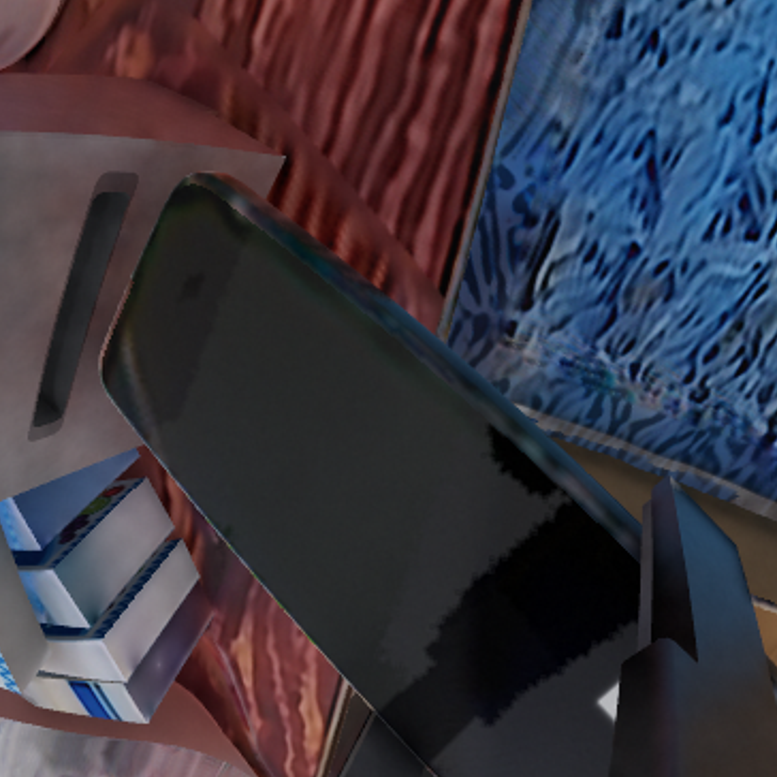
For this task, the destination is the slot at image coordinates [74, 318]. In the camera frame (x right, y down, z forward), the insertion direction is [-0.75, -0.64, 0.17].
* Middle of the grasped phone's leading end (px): (141, 273)
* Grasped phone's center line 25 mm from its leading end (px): (208, 341)
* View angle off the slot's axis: 50°
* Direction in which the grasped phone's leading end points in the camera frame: [-0.70, -0.71, 0.08]
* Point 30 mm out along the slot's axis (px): (148, 387)
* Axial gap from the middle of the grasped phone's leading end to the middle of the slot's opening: 10 mm
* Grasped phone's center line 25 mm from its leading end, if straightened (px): (211, 330)
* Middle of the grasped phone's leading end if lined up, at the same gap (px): (97, 340)
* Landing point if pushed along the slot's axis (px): (116, 253)

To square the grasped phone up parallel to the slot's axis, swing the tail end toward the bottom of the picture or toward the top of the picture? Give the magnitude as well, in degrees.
5° up

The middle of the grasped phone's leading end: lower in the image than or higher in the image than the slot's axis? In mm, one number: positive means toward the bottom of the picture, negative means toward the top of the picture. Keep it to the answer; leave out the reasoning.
-19

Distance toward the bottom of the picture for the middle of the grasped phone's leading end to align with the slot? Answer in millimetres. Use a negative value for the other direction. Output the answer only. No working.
19

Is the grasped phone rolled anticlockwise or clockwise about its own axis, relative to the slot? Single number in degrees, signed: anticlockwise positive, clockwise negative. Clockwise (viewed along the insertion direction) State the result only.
2

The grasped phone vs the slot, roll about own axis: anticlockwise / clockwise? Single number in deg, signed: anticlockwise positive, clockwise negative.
2

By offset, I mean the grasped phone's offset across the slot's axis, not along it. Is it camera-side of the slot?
Yes.

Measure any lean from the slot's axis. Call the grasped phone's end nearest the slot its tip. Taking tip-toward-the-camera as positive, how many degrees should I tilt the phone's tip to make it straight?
-5 degrees
